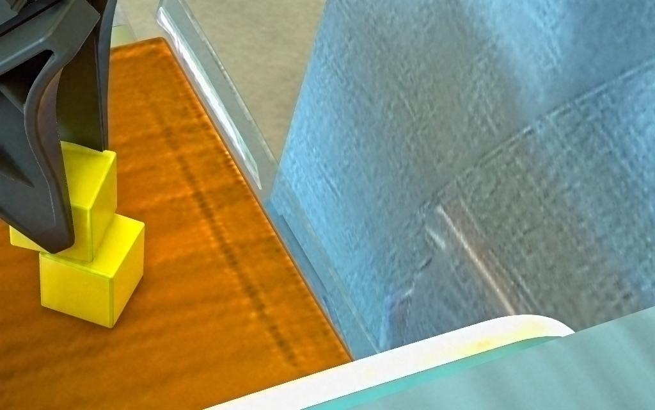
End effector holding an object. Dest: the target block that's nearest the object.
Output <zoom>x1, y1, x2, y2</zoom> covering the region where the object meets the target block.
<zoom>0, 120, 230, 350</zoom>
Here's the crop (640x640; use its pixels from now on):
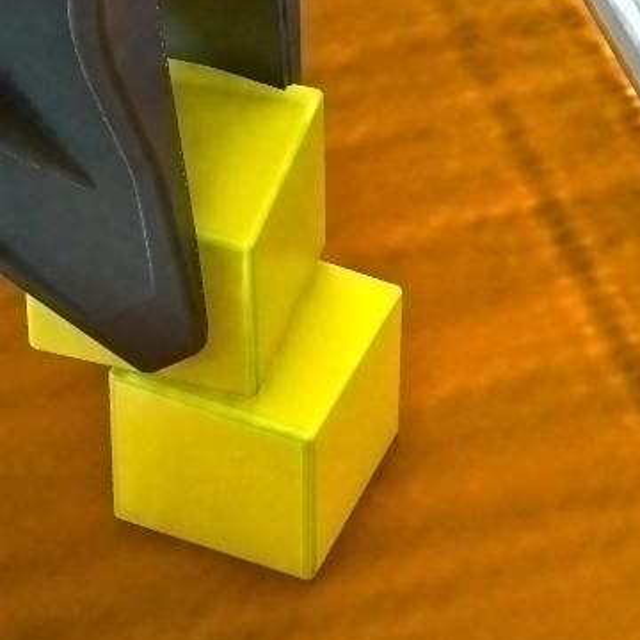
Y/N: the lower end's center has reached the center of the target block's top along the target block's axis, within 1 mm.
Yes
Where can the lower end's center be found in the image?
[180, 295]
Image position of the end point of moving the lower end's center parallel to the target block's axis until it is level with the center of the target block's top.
[180, 300]
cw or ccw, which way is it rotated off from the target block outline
ccw
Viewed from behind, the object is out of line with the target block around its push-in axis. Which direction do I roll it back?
Clockwise
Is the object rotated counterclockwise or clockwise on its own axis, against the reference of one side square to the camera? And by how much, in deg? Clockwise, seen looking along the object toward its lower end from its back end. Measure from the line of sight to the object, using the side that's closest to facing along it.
Clockwise, 21 degrees
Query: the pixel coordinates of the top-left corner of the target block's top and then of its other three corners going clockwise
[204, 218], [406, 284], [312, 442], [103, 372]
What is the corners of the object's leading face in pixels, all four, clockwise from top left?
[103, 192], [327, 242], [259, 402], [27, 350]
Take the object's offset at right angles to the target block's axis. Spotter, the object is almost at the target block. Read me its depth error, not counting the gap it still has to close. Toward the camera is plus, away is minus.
-5.2 mm
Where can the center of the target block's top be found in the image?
[257, 327]
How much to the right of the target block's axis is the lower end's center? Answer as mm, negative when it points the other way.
-9.8
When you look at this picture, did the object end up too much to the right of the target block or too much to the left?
left
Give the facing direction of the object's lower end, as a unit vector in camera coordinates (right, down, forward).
[-0.09, 0.67, 0.74]
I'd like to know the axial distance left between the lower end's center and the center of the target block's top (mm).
1.0 mm
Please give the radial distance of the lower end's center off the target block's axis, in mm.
11.1 mm
